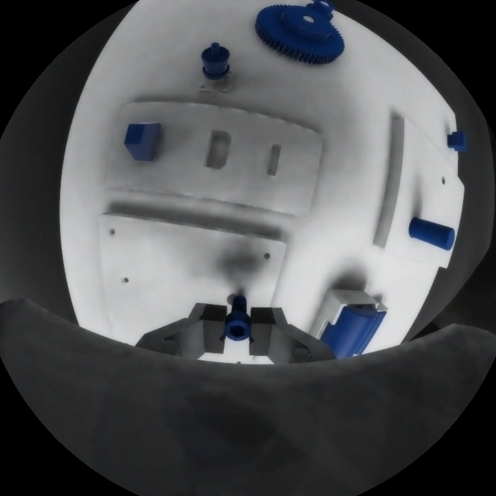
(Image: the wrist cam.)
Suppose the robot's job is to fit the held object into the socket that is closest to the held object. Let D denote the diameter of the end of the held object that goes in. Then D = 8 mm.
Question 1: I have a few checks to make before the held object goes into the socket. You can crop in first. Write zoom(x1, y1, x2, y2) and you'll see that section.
zoom(200, 260, 300, 360)
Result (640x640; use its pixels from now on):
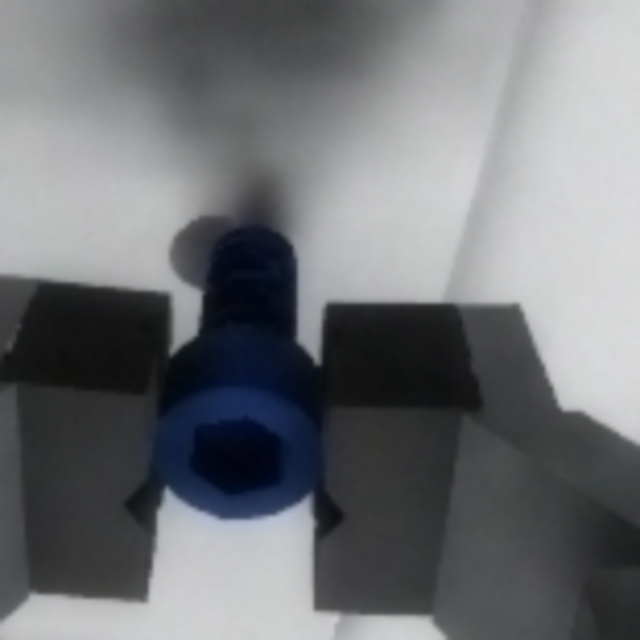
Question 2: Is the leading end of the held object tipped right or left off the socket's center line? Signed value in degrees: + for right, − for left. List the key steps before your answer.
Leading end at x=253, y=261
20 mm back along its center line: x=243, y=389
If it were straight, that would be at x=274, y=402
The difference has a component of 29.4 px left
At about 13.13 px/mm, that's 29.4 / 13.13 = 2.2 mm
Its back end leans asin(2.2 / 20) = 6° that way, so its leading end points right
Answer: +6
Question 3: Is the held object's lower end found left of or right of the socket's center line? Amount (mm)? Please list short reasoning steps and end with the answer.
Leading end at x=253, y=261, socket at x=214, y=254
Gap along the axis ≈ 2.8 mm
Pushed straight in, it lands at x=250, y=244
Its miss has a component of 37.2 px right
Scale that way ≈ 10.77 px/mm
Offset = 37.2 / 10.77 = 3.5 mm
Answer: Right, 3.5 mm
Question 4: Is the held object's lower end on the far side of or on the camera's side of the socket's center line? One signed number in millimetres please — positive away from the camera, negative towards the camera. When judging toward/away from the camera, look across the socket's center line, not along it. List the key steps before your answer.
Leading end at x=253, y=261, socket at x=214, y=254
Gap along the axis ≈ 2.8 mm
Pushed straight in, it lands at x=250, y=244
Its miss has a component of 5.4 px towards the camera
Scale that way ≈ 8.99 px/mm
Offset = 5.4 / 8.99 = 0.6 mm
Answer: -0.6
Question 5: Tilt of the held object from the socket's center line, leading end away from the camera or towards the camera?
Away
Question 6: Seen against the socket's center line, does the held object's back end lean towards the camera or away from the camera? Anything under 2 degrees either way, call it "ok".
Towards
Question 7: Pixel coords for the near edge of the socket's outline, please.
x=209, y=217
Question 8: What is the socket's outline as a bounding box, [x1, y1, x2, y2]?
[170, 217, 257, 290]
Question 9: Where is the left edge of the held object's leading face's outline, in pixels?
x=208, y=264
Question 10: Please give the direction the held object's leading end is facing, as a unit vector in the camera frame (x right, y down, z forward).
[0.00, -0.23, 0.97]
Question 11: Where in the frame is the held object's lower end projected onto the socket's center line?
x=215, y=271
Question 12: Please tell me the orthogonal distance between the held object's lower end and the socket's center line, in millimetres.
3.5 mm
